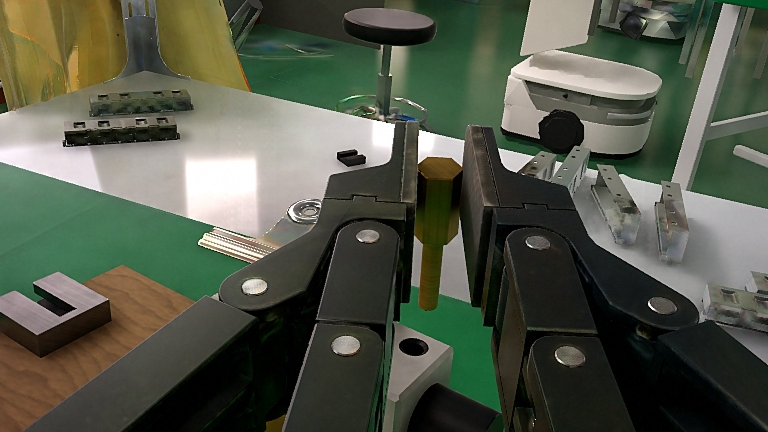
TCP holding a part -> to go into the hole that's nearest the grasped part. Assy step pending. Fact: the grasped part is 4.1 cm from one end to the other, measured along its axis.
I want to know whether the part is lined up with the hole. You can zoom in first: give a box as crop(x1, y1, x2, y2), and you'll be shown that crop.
crop(310, 210, 530, 430)
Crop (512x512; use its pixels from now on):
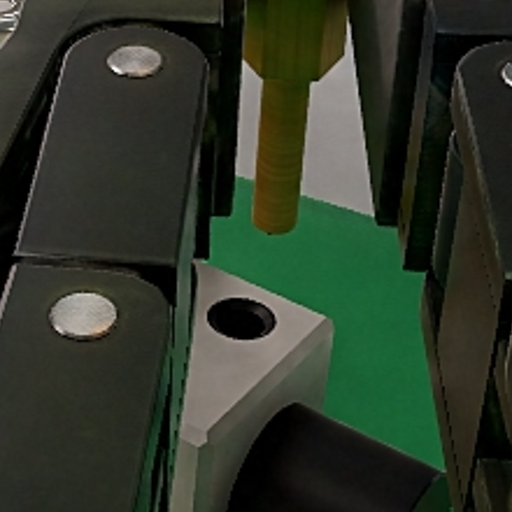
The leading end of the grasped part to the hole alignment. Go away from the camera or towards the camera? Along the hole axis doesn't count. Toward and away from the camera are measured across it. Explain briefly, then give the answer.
Leading end at (274, 225), hole at (241, 318)
Gap along the axis ≈ 14.8 mm
Pushed straight in, it lands at (261, 334)
Its miss has a component of 13.2 px towards the camera
Scale that way ≈ 5.29 px/mm
Offset = 13.2 / 5.29 = 2.5 mm
Answer: away
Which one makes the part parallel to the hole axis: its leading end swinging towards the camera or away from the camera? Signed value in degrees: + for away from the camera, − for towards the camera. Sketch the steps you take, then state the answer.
Leading end at (274, 225)
20 mm back along its center line: (286, 77)
If it were straight, that would be at (292, 64)
The difference has a component of 11.7 px towards the camera
At about 4.52 px/mm, that's 11.7 / 4.52 = 2.6 mm
Its upper end leans asin(2.6 / 20) = 7° that way, so its leading end points away from the camera
Answer: -7
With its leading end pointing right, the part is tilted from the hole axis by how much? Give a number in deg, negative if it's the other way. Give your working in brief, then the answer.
Leading end at (274, 225)
20 mm back along its center line: (286, 77)
If it were straight, that would be at (292, 64)
The difference has a component of 4.3 px left
At about 9.66 px/mm, that's 4.3 / 9.66 = 0.4 mm
Its upper end leans asin(0.4 / 20) = 1° that way, so its leading end points right
Answer: 1
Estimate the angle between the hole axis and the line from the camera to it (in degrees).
54
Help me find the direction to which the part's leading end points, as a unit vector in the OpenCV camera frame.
[-0.03, 0.83, 0.56]
